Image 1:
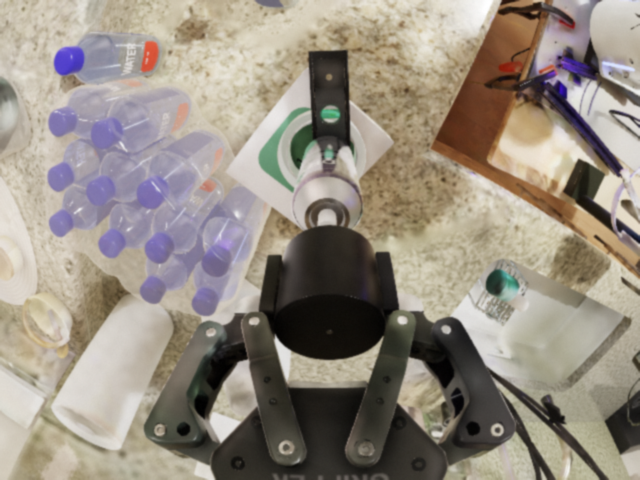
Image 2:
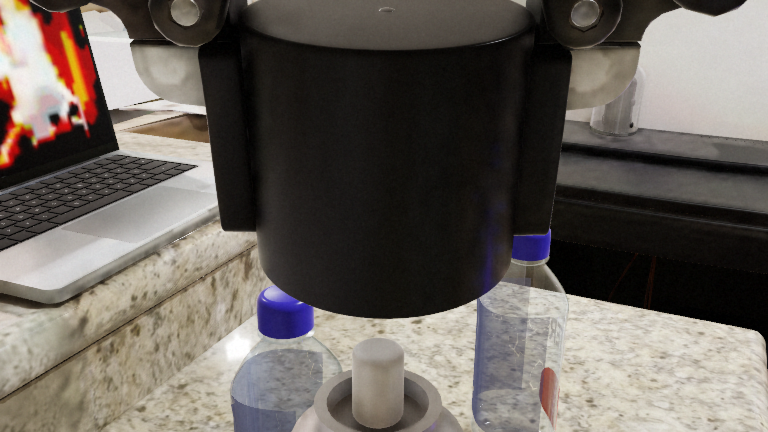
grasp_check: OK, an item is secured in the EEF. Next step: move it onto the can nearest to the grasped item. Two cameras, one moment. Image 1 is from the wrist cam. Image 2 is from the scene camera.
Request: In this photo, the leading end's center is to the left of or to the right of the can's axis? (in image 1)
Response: right
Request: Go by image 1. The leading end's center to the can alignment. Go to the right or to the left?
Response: left
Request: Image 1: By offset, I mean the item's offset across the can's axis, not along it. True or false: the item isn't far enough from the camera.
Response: False
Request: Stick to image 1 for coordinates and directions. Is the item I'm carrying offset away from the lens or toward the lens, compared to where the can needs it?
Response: It's offset away from the lens.
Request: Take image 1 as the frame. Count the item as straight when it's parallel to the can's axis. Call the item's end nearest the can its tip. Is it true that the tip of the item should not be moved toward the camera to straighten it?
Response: Yes
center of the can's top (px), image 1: (326, 228)
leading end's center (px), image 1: (329, 262)
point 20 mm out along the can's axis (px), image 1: (326, 245)
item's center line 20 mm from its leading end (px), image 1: (329, 288)
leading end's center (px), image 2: (385, 244)
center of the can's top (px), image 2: (377, 348)
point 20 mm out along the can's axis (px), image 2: (378, 268)
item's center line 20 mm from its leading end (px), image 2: (385, 155)
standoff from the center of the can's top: 28.1 mm
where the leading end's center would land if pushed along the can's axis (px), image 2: (384, 363)
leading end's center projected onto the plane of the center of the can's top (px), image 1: (329, 237)
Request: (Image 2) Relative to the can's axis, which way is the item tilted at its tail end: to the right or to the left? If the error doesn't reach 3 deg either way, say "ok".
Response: ok
